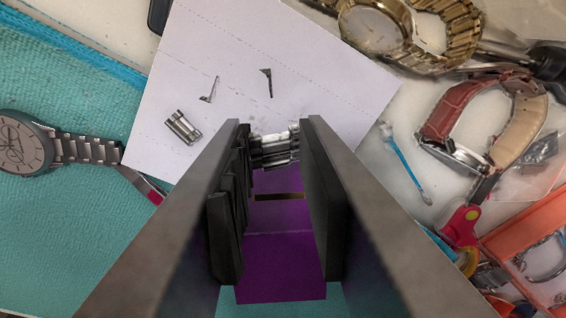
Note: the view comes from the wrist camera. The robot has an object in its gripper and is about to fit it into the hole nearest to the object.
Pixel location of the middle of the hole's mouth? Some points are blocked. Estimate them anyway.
(279,196)
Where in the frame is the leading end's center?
(276,168)
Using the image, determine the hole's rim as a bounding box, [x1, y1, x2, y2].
[253, 192, 304, 201]
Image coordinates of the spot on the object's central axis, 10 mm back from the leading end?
(275,145)
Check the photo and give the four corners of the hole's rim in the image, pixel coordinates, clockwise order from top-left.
(254,194), (303,192), (304,198), (253,201)
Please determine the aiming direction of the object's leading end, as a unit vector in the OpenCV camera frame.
[0.02, 0.77, 0.63]
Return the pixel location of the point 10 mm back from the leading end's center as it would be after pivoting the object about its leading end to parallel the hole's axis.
(274,141)
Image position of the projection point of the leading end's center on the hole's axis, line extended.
(277,167)
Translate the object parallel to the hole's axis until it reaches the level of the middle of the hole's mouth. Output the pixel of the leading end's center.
(278,196)
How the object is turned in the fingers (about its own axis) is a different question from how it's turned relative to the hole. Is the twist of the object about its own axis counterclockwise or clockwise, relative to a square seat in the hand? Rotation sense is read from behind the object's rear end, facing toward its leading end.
Counterclockwise
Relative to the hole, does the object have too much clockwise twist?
No.
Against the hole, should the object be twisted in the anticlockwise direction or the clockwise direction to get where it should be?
clockwise
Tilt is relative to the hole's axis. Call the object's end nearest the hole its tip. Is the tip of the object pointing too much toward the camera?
No
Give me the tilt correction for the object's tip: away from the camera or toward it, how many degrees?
Toward the camera, 14°
